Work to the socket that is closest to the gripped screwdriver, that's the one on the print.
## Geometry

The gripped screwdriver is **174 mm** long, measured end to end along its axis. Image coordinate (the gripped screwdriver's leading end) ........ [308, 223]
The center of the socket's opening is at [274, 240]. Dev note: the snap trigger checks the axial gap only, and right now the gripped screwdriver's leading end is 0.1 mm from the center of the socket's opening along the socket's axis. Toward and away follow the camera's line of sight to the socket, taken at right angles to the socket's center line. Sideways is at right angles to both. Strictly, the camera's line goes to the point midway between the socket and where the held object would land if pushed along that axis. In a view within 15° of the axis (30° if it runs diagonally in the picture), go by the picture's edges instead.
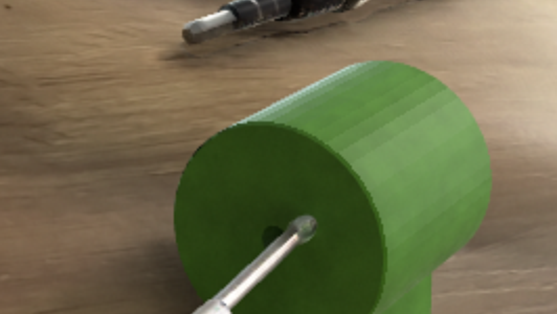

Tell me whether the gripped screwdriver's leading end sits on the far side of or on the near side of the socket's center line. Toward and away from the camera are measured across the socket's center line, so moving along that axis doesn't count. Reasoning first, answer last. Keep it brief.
Leading end at [308, 223], socket at [274, 240]
Gap along the axis ≈ 0.1 mm
Pushed straight in, it lands at [309, 223]
Its miss has a component of 38.3 px to the near side
Scale that way ≈ 4.97 px/mm
Offset = 38.3 / 4.97 = 7.7 mm
So: Near side
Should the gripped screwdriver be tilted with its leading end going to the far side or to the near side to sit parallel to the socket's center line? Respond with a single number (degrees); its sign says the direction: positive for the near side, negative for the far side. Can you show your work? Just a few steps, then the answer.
If it were straight, the gripped screwdriver would be seen about 34° from end-on
It's seen about 34° from end-on
Its back end leans 34 - 34 = 0°
So: 0
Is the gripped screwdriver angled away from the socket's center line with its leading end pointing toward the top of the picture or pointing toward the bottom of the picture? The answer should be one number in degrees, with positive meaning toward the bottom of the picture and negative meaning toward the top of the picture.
-5
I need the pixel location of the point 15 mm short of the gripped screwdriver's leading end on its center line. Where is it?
[268, 259]
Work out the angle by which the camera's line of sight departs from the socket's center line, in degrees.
35 deg
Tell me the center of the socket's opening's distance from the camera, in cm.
27.7 cm
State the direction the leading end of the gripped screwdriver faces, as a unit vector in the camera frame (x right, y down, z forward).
[0.46, -0.28, 0.84]
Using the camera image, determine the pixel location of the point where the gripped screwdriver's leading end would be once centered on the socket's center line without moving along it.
[274, 240]
